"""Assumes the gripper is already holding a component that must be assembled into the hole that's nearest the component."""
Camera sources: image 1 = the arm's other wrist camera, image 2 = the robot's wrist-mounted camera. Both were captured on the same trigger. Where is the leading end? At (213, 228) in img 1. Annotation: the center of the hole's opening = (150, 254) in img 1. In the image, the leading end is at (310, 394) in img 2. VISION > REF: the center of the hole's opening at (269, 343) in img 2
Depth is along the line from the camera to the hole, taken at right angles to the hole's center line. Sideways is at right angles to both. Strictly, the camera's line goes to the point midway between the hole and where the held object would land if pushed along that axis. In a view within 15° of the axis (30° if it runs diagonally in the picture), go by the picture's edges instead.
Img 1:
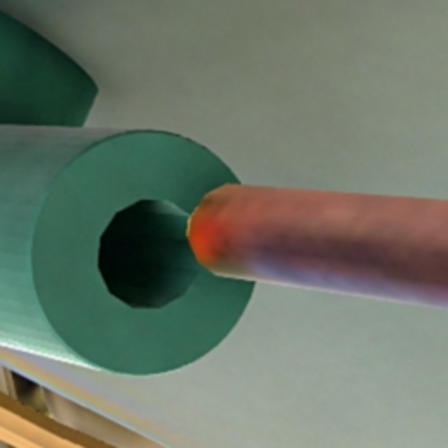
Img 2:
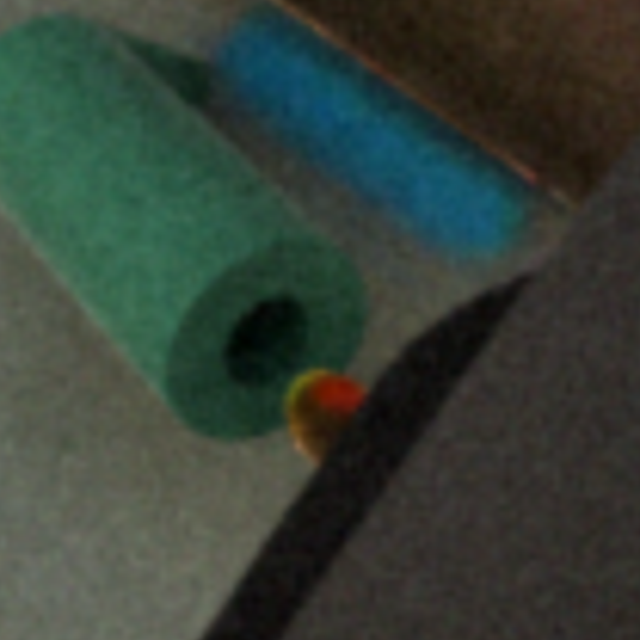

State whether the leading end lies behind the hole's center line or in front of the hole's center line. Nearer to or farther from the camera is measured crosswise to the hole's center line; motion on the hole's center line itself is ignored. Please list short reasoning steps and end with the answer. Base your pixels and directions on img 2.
Img 2: leading end at (310, 394), hole at (269, 343)
Img 1: leading end at (213, 228), hole at (150, 254)
Let g be the gap along the axis, d the offset away from img 2's camera, and s the offset to the right in img 2
s ≈ -0.5 mm
In img 2 it looks 6.2 mm out along the axis: 0.72 g + 0.69 d = 6.2
In img 1 it looks -3.1 mm across the axis (down is positive): -0.74 d - 0.68 s = -3.1
Solving: g = 4.2 mm, d = 4.6 mm
Final answer: behind
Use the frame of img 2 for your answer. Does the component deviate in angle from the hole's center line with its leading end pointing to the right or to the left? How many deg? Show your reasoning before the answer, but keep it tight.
Leading end at (310, 394)
10 mm back along its center line: (366, 453)
If it were straight, that would be at (366, 452)
The difference has a component of 1.3 px to the left
At about 10.83 px/mm, that's 1.3 / 10.83 = 0.1 mm
Its back end leans asin(0.1 / 10) = 1° that way, so its leading end points to the right
Final answer: right, 1 degree
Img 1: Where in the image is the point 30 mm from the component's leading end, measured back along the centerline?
(403, 249)
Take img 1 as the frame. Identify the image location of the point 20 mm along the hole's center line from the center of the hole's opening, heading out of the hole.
(261, 270)
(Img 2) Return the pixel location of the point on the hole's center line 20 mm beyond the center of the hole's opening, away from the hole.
(383, 460)
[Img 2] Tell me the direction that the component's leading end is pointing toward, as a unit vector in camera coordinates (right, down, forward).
[-0.61, -0.51, 0.60]
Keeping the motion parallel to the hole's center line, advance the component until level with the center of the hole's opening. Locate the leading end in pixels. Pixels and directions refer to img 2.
(288, 371)
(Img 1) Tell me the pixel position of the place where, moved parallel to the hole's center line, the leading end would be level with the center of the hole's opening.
(192, 226)
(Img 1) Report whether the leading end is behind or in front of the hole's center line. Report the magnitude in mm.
behind, 3.7 mm
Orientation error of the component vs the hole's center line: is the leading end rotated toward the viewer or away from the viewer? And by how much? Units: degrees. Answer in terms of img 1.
toward, 1 degree
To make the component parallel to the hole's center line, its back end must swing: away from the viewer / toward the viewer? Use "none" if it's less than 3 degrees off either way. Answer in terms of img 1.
none
